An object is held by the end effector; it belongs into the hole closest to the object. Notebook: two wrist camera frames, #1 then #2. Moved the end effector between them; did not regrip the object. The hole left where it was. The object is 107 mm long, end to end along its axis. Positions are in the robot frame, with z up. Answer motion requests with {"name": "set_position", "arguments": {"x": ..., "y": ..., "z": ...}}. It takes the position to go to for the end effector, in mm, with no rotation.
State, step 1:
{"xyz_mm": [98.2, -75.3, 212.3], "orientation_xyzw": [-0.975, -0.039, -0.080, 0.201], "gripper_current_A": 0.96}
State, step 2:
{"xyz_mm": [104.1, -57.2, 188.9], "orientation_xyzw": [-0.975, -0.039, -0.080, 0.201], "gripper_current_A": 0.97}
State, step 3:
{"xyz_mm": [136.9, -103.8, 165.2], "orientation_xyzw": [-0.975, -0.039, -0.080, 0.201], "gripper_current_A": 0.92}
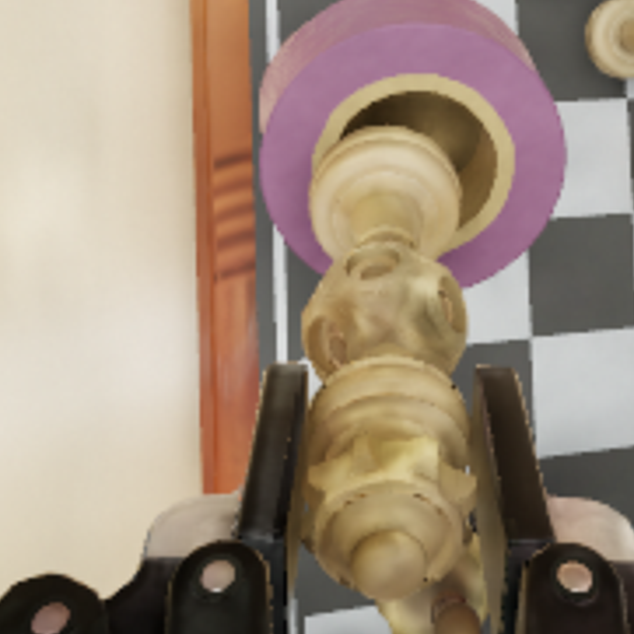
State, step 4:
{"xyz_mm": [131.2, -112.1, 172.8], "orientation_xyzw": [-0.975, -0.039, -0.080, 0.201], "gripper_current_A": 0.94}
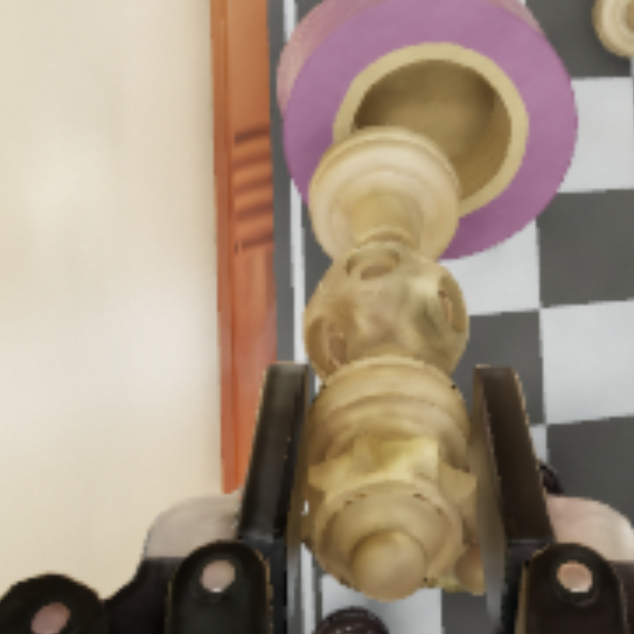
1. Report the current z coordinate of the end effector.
172.8
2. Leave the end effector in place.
{"name": "set_position", "arguments": {"x": 131.2, "y": -112.1, "z": 172.8}}
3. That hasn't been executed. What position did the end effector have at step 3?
[136.9, -103.8, 165.2]
